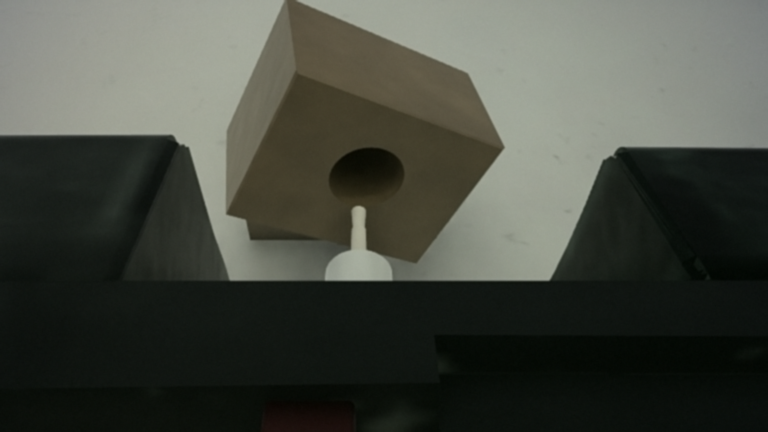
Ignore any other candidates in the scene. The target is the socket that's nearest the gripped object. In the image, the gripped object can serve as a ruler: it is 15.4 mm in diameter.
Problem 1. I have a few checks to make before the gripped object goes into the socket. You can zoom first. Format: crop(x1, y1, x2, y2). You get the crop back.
crop(270, 110, 470, 310)
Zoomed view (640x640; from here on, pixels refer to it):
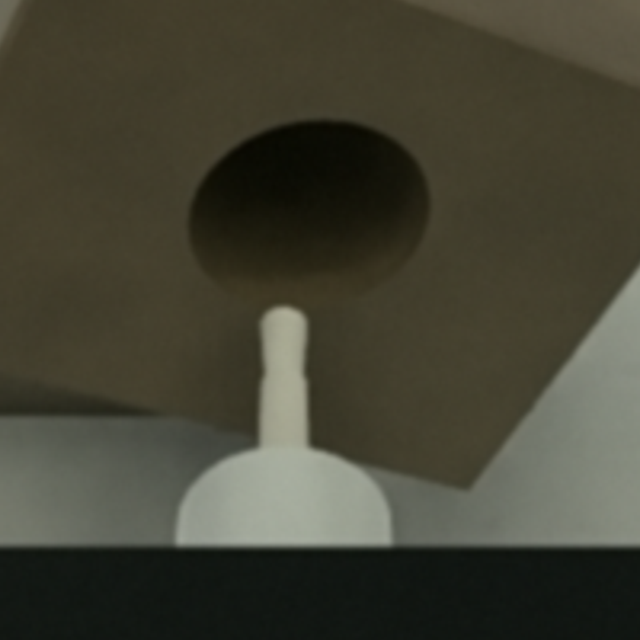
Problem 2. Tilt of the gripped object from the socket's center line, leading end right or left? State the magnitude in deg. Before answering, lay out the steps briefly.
Leading end at [283, 317]
20 mm back along its center line: [284, 482]
If it were straight, that would be at [320, 495]
The difference has a component of 32.2 px left
At about 13.38 px/mm, that's 32.2 / 13.38 = 2.4 mm
Its rear end leans asin(2.4 / 20) = 7° that way, so its leading end points right
Final answer: 7° right
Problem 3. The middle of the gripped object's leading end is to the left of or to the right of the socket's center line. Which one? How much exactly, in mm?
3.8 mm left
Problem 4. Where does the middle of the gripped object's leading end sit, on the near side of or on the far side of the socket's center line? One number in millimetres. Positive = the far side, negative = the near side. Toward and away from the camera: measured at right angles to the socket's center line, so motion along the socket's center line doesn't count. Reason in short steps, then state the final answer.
Leading end at [283, 317], socket at [310, 218]
Gap along the axis ≈ 2.2 mm
Pushed straight in, it lands at [280, 299]
Its miss has a component of 73.0 px to the far side
Scale that way ≈ 9.22 px/mm
Offset = 73.0 / 9.22 = 7.9 mm
Final answer: +7.9
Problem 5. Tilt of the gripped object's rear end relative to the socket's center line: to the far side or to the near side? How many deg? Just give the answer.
6° to the near side
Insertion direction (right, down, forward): [-0.17, -0.67, 0.72]
